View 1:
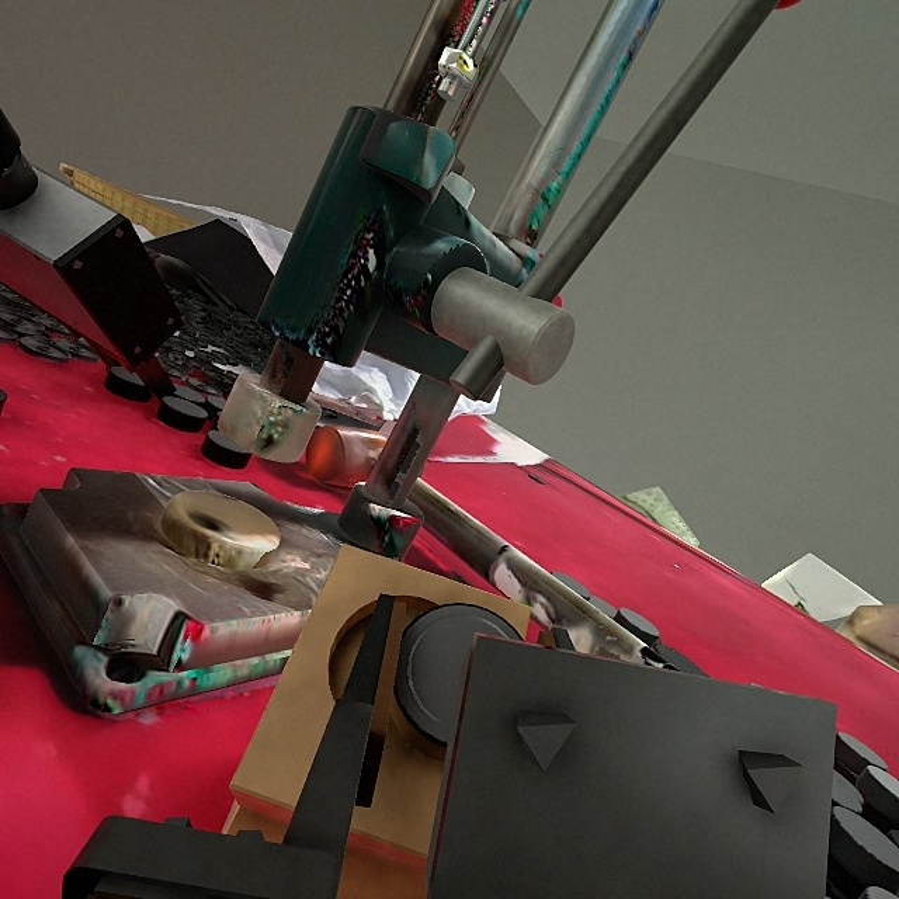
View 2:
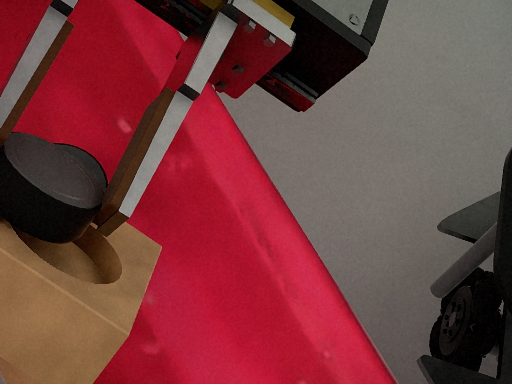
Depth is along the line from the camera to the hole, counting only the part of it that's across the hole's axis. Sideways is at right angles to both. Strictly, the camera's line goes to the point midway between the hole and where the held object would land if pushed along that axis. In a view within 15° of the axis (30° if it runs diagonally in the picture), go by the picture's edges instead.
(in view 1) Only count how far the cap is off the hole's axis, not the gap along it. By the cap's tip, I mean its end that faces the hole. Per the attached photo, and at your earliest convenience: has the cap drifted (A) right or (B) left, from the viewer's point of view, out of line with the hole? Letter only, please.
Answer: A
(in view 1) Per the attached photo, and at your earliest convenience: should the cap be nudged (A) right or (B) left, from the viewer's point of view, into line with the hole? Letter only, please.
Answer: B
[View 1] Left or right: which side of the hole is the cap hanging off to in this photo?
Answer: right
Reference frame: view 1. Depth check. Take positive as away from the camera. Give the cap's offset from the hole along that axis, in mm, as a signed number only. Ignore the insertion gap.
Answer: -0.7
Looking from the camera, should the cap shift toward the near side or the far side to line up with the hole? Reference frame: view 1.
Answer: Far side
